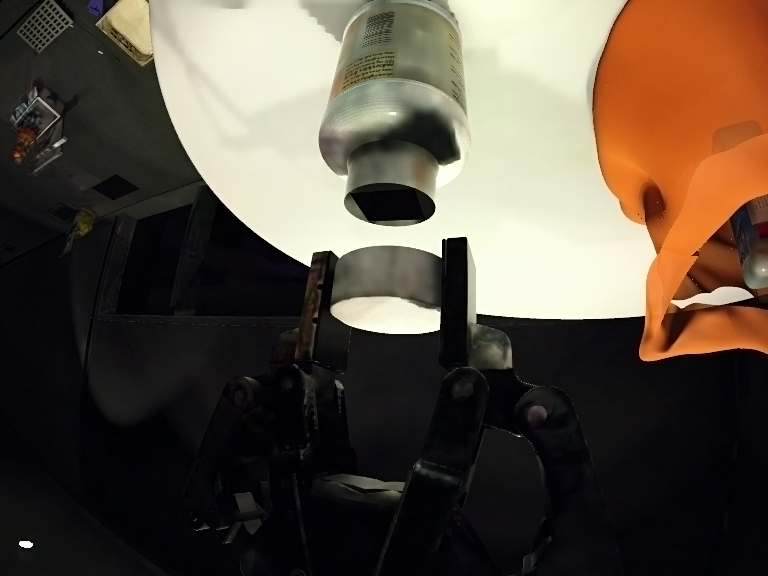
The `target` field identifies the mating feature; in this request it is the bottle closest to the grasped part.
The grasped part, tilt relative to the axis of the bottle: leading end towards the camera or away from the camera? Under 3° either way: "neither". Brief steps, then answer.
If it were straight, the grasped part would be seen about 73° from end-on
It's seen about 66° from end-on
Its tail end leans 73 - 66 = 7° towards the camera, so its leading end points away from the camera
=> Away
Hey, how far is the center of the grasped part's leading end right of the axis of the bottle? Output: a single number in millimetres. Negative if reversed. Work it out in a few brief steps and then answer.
Leading end at (394, 273), bottle at (389, 207)
Gap along the axis ≈ 21.4 mm
Pushed straight on, it lands at (399, 215)
Its miss has a component of 10.1 px right
Scale that way ≈ 2.92 px/mm
Offset = 10.1 / 2.92 = 3.5 mm
=> 3.5
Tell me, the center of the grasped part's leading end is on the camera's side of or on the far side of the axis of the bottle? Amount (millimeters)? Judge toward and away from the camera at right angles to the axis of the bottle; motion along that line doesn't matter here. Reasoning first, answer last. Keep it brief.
Leading end at (394, 273), bottle at (389, 207)
Gap along the axis ≈ 21.4 mm
Pushed straight on, it lands at (399, 215)
Its miss has a component of 8.0 px away from the camera
Scale that way ≈ 1.33 px/mm
Offset = 8.0 / 1.33 = 6.0 mm
=> Far side, 6.0 mm
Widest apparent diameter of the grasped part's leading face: 119 px
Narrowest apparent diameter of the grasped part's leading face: 49 px
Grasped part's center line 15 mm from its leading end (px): (391, 317)
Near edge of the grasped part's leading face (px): (397, 245)
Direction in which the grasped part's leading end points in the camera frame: [0.08, -0.93, 0.37]
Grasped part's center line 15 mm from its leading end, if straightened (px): (391, 318)
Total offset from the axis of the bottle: 6.9 mm
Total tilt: 6°
